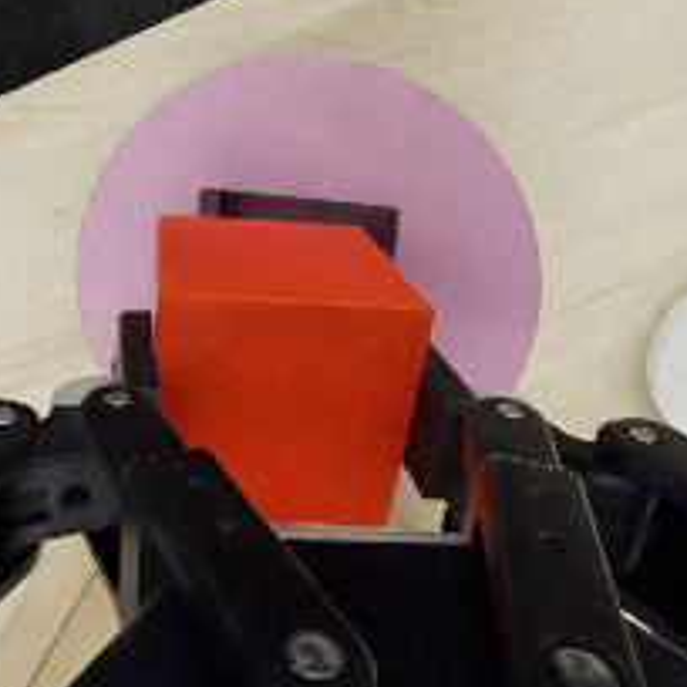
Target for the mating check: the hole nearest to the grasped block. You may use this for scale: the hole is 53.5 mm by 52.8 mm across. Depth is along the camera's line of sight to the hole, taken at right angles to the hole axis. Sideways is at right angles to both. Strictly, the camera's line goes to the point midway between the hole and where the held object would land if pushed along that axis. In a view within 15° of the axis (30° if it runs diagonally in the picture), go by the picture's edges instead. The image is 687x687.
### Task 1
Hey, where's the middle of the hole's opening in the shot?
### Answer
[285, 292]
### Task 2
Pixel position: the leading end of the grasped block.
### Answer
[248, 312]
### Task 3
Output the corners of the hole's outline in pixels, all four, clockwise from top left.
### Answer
[198, 187], [402, 207], [373, 399], [184, 366]
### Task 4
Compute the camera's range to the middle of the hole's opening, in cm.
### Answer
20.9 cm
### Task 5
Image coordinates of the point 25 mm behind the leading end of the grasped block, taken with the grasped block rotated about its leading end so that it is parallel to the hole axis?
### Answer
[228, 340]
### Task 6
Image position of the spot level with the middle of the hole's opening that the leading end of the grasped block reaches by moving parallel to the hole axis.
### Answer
[257, 298]
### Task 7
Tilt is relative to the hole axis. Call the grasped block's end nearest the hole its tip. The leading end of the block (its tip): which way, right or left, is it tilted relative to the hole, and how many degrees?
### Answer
Left, 19°
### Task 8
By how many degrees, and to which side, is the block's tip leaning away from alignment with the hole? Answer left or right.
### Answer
19 degrees, left
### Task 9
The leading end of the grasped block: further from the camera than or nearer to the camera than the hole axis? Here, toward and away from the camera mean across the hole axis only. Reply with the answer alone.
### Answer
further
